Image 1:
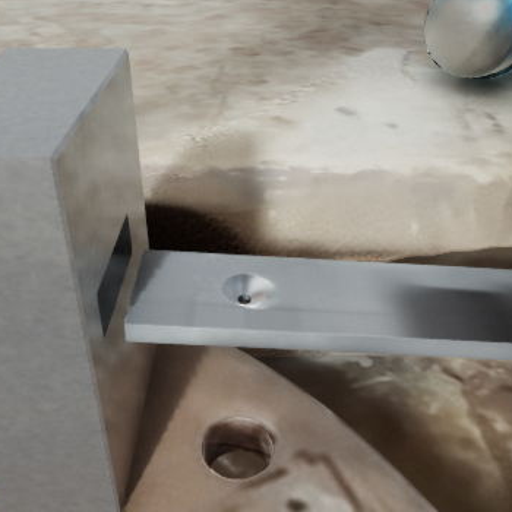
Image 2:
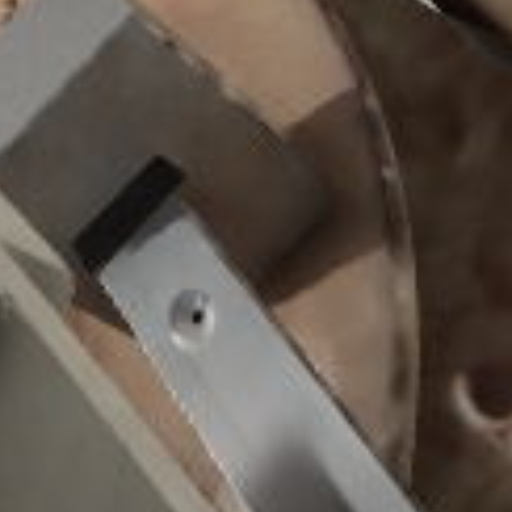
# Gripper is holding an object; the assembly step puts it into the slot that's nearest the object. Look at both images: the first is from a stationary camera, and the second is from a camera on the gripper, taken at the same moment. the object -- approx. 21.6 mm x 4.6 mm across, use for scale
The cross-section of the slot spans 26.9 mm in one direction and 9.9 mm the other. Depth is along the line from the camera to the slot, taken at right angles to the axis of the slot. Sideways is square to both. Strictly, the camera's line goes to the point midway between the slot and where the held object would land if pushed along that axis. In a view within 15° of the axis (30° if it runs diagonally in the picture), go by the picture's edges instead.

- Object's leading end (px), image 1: (134, 292)
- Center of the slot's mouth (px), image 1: (116, 270)
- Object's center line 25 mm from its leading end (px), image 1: (265, 299)
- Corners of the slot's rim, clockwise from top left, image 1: (127, 211), (132, 252), (104, 339), (96, 294)
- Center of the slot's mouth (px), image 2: (123, 215)
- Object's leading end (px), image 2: (140, 237)
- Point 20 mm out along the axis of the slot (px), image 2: (171, 286)
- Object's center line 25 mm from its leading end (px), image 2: (208, 333)
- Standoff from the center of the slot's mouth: 3.0 mm
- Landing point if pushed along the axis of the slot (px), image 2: (134, 227)
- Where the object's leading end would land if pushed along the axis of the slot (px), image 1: (118, 292)
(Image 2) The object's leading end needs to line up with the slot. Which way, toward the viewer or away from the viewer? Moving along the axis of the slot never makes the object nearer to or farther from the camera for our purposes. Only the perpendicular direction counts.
Toward
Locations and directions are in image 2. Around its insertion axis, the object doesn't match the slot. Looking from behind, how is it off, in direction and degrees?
Counter-clockwise by 3.7°
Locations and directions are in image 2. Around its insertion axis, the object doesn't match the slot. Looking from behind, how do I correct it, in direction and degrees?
Clockwise by 3.7°
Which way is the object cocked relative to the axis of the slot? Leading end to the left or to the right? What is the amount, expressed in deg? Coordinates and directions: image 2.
1.2 degrees left
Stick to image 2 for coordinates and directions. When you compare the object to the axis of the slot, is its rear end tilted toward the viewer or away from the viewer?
Away
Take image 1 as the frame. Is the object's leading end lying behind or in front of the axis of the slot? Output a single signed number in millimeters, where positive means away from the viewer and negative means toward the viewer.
2.0
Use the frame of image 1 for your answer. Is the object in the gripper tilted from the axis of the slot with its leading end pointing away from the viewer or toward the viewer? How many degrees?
2.3 degrees toward
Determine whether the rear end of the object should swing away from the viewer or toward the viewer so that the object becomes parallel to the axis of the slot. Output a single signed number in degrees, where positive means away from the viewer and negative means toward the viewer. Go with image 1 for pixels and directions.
-2.3
